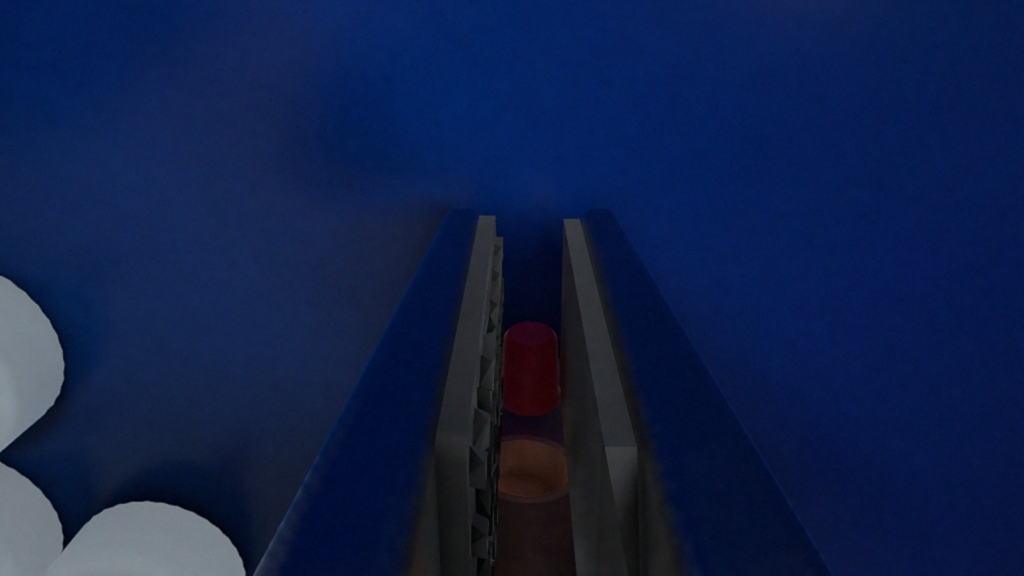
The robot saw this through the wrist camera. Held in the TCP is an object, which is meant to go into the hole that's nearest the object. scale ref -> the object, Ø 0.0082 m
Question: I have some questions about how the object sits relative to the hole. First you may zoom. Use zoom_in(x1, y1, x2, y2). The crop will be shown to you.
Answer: zoom_in(370, 300, 630, 560)
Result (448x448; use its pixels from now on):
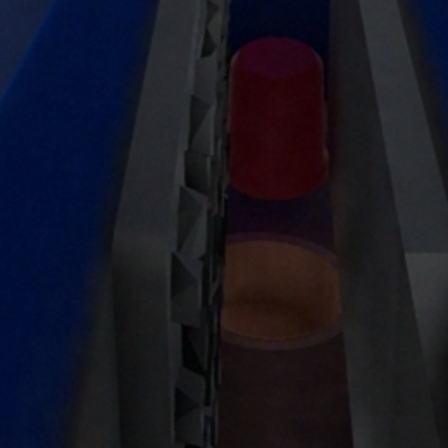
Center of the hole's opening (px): (267, 286)
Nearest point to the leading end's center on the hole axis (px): (272, 224)
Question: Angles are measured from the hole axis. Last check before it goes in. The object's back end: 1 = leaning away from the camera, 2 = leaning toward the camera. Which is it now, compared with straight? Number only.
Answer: 2
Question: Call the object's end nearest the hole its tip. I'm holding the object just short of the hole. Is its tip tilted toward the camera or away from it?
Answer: Away from the camera.
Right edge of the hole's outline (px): (346, 294)
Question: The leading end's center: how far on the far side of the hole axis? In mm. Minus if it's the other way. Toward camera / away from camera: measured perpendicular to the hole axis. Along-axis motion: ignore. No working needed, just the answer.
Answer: 7.9
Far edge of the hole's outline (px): (270, 241)
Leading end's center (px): (275, 167)
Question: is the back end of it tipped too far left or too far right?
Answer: left
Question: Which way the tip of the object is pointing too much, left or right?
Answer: It points too much to the right.
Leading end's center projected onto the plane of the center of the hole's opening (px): (270, 226)
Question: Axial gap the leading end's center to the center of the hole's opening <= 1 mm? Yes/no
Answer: No
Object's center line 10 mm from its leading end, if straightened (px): (284, 52)
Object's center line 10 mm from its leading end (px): (276, 57)
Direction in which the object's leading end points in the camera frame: [0.00, 0.89, 0.45]
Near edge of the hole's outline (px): (263, 338)
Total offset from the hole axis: 7.9 mm
